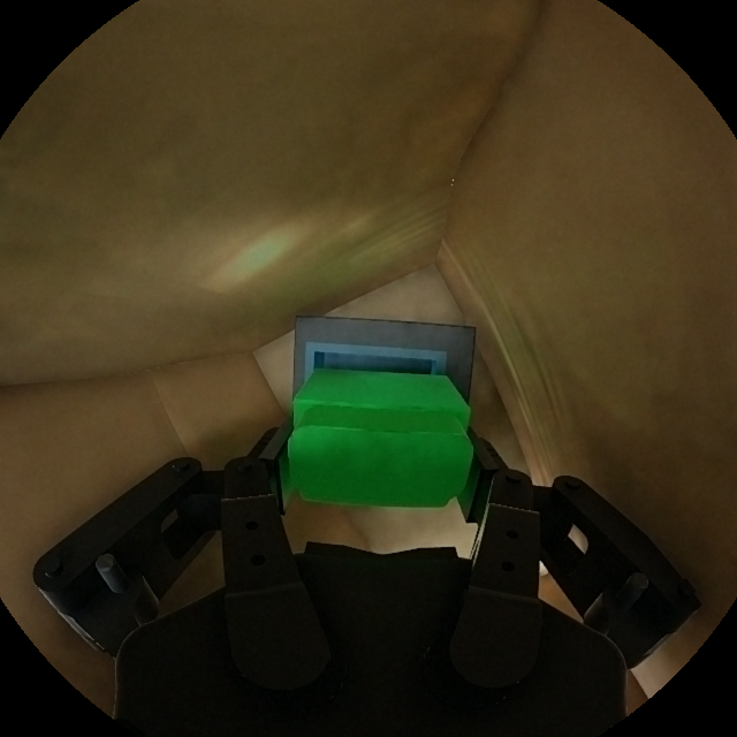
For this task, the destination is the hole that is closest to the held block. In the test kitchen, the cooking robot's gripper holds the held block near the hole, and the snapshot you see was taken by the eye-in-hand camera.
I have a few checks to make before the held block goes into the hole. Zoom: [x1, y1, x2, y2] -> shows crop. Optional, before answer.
[230, 290, 490, 550]
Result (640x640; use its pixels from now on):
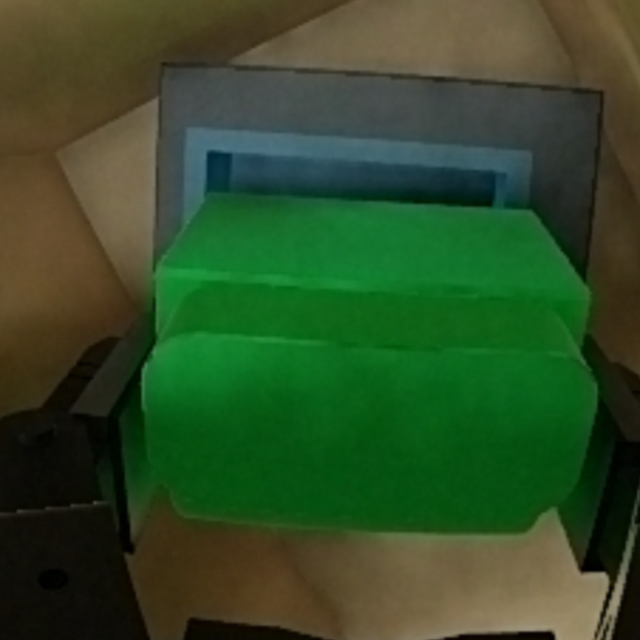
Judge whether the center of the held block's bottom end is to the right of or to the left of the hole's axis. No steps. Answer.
right
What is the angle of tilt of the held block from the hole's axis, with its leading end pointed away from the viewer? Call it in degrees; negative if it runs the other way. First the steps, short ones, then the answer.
Leading end at x=362, y=342
50 mm back along its center line: x=361, y=508
If it were straight, that would be at x=331, y=459
The difference has a component of 40.8 px away from the viewer
At about 6.29 px/mm, that's 40.8 / 6.29 = 6.5 mm
Its rear end leans asin(6.5 / 50) = 7° that way, so its leading end points toward the viewer
Final answer: -7
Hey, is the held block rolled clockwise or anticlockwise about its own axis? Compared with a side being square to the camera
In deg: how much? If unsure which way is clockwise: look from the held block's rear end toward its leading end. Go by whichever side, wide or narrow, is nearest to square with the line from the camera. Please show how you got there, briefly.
Across its leading end, its midline runs from x=210, y=332 to x=513, y=348
Square to the camera, that would run from x=210, y=340 to x=514, y=340
So it's rolled about 3° clockwise
Final answer: clockwise, 3 deg
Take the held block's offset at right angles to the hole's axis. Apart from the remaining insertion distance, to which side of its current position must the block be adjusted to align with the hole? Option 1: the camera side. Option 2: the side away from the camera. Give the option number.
1
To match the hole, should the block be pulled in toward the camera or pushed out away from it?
Pulled in
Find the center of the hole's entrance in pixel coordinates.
x=345, y=303
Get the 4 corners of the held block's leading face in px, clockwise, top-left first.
x=208, y=191, x=533, y=210, x=492, y=464, x=213, y=449
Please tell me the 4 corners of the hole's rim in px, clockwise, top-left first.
x=206, y=150, x=507, y=172, x=477, y=443, x=200, y=414
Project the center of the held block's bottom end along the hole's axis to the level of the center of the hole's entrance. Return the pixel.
x=365, y=328
